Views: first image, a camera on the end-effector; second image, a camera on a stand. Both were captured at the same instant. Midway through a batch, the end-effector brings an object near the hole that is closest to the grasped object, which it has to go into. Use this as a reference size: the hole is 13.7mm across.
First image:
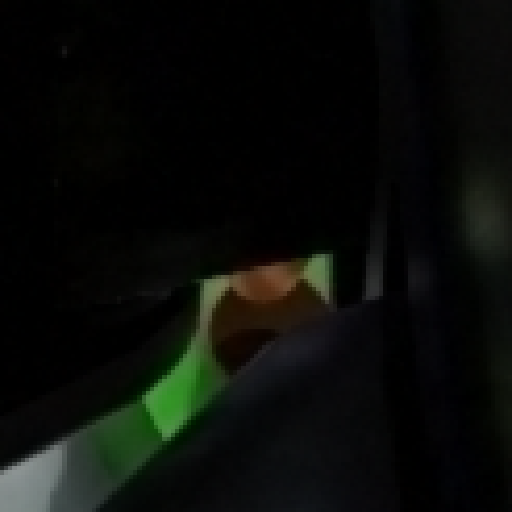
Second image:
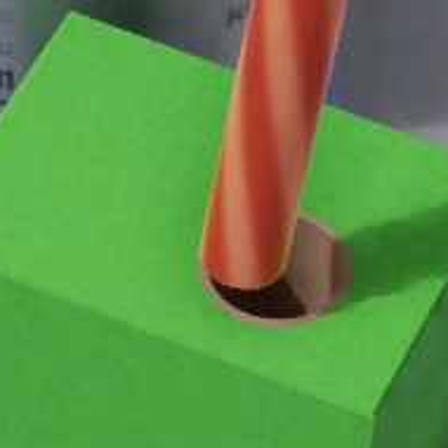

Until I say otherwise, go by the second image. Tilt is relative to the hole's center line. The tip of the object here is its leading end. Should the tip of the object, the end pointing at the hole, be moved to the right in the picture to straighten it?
Yes
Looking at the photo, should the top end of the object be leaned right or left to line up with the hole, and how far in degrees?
Left, 6°
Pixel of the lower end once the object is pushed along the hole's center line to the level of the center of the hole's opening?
[238, 300]
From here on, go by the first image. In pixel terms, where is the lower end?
[261, 261]
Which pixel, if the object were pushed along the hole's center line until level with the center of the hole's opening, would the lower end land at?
[257, 281]
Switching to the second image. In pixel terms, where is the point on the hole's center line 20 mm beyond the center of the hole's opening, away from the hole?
[287, 132]
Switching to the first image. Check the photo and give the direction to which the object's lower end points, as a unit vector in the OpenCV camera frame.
[-0.03, 0.35, 0.94]
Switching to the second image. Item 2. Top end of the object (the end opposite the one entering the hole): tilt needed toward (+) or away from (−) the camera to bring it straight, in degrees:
8°
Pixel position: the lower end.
[241, 260]
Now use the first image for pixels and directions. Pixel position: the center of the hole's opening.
[273, 333]
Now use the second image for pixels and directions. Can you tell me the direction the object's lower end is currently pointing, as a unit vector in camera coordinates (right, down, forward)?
[-0.14, 0.69, 0.71]
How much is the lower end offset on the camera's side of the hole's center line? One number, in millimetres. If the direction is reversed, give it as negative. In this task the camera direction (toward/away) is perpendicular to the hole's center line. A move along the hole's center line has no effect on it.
4.9
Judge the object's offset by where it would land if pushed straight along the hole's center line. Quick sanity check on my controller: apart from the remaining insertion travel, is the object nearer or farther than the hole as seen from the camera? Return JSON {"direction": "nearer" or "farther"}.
{"direction": "nearer"}
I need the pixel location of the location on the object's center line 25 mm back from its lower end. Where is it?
[284, 66]
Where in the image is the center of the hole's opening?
[275, 266]
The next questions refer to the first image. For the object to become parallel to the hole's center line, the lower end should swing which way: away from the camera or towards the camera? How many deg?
towards, 9°
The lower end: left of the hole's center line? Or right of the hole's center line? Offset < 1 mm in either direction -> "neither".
left
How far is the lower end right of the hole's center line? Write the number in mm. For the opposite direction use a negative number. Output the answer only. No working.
-2.8
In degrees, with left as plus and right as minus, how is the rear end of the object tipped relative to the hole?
-4°
